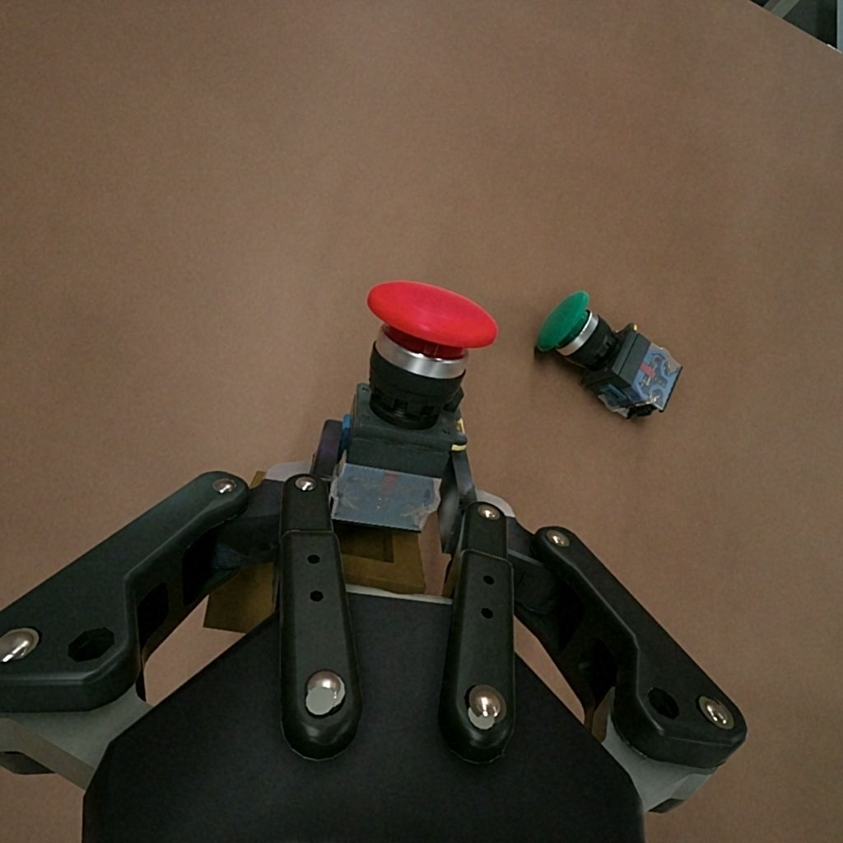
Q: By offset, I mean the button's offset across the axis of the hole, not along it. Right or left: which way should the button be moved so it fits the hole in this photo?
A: left

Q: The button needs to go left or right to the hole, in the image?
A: Left

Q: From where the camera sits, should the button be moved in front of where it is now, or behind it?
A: in front

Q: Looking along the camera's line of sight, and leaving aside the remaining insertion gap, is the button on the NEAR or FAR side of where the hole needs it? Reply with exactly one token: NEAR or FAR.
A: FAR

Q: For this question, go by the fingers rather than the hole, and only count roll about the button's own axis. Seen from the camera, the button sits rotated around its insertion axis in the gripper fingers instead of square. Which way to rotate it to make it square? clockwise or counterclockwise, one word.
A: clockwise

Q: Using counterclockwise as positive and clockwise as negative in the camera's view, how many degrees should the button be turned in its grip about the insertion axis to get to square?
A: -4°

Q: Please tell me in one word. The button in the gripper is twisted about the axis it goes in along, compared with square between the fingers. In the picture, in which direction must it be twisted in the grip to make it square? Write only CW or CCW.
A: CW

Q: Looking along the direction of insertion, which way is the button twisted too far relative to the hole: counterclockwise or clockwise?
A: counterclockwise

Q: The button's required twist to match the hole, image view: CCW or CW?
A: CW

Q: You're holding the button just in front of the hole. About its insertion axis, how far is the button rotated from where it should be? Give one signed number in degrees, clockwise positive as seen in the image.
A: -3°

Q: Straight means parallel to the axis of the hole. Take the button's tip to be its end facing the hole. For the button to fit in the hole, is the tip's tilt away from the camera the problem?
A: Yes

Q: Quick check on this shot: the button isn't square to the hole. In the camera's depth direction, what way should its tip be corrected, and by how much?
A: Toward the camera, 10°

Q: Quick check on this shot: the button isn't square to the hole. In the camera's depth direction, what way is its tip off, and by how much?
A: Away from the camera, 10°
